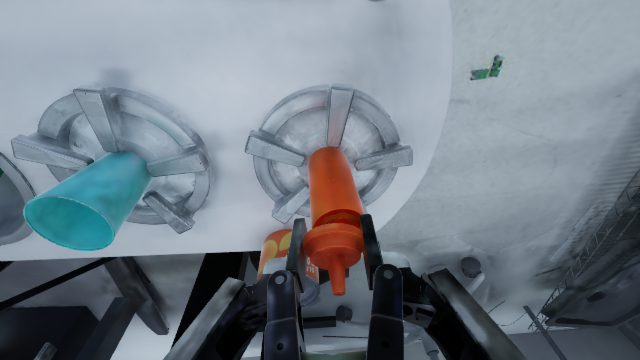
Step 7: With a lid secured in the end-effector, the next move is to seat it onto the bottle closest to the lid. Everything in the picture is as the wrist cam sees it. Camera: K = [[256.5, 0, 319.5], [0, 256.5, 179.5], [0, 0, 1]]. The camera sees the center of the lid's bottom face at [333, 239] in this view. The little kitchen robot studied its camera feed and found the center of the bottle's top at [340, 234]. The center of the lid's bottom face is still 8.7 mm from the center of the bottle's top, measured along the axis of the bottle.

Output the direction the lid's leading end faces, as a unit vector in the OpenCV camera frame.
[-0.02, -0.74, 0.67]

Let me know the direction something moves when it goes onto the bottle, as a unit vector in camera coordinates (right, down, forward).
[-0.06, -0.57, 0.82]

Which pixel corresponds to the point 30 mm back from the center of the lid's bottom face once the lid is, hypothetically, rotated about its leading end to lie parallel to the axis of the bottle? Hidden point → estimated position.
[340, 287]

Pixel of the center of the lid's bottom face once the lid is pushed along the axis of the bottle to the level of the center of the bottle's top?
[332, 228]

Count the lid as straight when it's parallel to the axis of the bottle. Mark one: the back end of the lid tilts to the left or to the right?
left

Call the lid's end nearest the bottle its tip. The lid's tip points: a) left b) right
b

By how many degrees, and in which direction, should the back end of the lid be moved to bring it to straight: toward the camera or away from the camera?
13.1°, toward the camera

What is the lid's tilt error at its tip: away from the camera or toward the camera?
The tip is off by 13.1° toward the camera.

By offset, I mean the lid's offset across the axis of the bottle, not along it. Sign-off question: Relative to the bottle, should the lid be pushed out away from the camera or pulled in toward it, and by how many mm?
Out away from the camera, 5.9 mm

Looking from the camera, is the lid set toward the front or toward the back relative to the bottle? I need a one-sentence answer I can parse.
It is set toward the front.

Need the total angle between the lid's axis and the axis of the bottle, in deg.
13.6°

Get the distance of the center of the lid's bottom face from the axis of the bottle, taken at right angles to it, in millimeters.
7.4 mm
